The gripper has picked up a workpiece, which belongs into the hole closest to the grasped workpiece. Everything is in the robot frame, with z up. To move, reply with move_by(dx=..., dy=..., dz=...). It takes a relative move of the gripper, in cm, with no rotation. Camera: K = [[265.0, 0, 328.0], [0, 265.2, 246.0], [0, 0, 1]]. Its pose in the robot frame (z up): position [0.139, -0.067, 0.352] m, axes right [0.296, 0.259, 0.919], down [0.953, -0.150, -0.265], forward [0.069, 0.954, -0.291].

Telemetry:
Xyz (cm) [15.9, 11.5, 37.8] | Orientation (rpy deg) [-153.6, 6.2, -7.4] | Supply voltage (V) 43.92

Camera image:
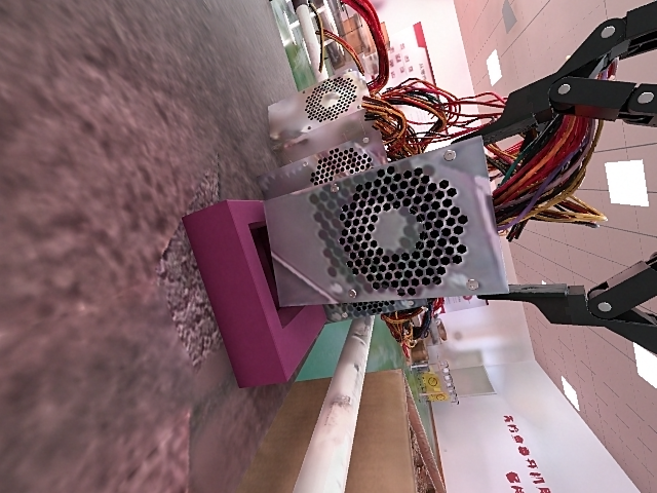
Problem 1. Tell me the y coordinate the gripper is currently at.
11.5 cm
